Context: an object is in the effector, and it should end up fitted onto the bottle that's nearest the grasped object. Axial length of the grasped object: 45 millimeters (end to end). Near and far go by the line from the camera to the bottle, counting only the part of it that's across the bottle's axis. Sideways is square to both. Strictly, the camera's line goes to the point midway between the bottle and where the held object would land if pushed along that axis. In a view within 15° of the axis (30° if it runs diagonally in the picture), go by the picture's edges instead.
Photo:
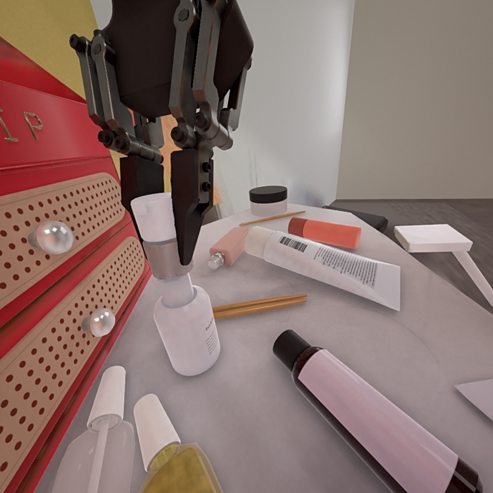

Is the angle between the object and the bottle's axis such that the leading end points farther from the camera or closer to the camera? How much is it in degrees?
2 degrees closer
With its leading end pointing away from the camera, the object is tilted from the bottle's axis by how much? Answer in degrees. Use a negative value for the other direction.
-2
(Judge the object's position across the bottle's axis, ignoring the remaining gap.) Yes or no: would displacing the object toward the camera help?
No
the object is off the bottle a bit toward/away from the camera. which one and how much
toward, 4 mm
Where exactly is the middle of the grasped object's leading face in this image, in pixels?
(174,269)
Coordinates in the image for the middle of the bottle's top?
(172,273)
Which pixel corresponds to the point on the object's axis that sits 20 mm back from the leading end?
(166,239)
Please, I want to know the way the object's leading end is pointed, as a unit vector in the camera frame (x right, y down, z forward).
[0.10, 0.91, 0.41]
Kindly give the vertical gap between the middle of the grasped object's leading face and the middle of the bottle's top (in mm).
5
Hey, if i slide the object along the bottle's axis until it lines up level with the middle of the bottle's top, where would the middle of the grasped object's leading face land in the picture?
(176,275)
